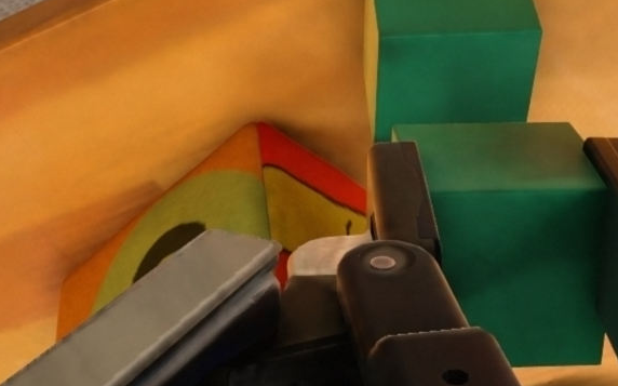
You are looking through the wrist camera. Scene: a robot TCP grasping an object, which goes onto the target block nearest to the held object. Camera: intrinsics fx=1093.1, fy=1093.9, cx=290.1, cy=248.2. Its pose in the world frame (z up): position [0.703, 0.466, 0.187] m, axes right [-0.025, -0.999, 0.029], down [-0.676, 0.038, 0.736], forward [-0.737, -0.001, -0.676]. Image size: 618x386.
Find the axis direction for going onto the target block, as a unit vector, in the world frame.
[0.00, 0.00, -1.00]
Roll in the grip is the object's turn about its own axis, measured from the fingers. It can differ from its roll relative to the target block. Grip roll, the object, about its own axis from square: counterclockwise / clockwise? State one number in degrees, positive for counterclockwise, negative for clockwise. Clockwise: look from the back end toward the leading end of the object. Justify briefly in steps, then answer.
Across its leading end, its midline runs from (389, 206) to (561, 202)
Square in the fingers, that would run from (389, 207) to (561, 201)
So it's rolled about 1° clockwise
Answer: -1
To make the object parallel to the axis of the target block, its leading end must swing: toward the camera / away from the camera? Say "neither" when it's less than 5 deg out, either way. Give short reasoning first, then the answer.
Leading end at (475, 204)
20 mm back along its center line: (499, 256)
If it were straight, that would be at (494, 295)
The difference has a component of 29.9 px toward the camera
At about 4.16 px/mm, that's 29.9 / 4.16 = 7.2 mm
Its back end leans asin(7.2 / 20) = 21° that way, so its leading end points away from the camera
Answer: Toward
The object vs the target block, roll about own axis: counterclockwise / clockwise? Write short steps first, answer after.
Across its leading end, its midline runs from (389, 206) to (561, 202)
Matched to the target block, that would run from (389, 208) to (562, 200)
So it's rolled about 2° clockwise
Answer: Clockwise
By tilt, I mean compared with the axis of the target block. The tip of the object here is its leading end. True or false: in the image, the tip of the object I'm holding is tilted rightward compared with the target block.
False
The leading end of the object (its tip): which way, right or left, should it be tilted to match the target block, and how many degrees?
Right, 6°
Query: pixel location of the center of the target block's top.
(454, 98)
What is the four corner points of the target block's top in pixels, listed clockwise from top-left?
(378, 36), (544, 29), (522, 153), (372, 159)
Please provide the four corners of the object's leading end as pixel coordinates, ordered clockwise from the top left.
(391, 123), (570, 120), (553, 279), (386, 283)
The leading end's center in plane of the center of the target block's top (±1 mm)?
No
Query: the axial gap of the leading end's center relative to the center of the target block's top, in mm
28.3 mm
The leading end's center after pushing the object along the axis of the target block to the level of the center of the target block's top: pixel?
(453, 96)
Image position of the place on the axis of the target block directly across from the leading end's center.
(476, 205)
